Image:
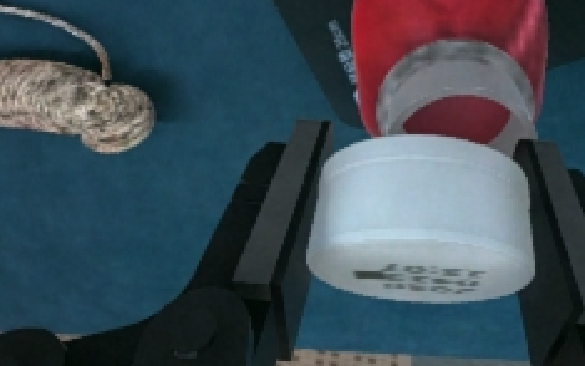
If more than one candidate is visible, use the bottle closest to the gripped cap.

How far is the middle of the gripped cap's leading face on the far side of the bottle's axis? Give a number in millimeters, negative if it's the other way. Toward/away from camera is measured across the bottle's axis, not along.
-1.0

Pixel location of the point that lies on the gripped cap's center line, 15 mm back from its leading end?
(419, 266)

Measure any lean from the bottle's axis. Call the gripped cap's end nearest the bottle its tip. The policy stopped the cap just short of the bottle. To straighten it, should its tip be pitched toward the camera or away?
Its tip should be pitched away from the camera.

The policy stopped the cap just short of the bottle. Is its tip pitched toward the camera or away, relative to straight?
Its tip is pitched toward the camera.

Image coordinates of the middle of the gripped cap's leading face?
(423, 186)

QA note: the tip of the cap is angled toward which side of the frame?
Right

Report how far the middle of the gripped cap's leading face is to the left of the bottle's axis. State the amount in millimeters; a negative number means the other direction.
+8.4

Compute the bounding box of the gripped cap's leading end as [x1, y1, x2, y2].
[320, 133, 527, 223]

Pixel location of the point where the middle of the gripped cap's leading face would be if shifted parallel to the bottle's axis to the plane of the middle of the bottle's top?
(423, 153)

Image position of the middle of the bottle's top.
(461, 154)

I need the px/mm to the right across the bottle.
4.5

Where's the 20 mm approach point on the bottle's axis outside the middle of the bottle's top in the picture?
(470, 223)

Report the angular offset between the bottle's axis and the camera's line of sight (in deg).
38 degrees
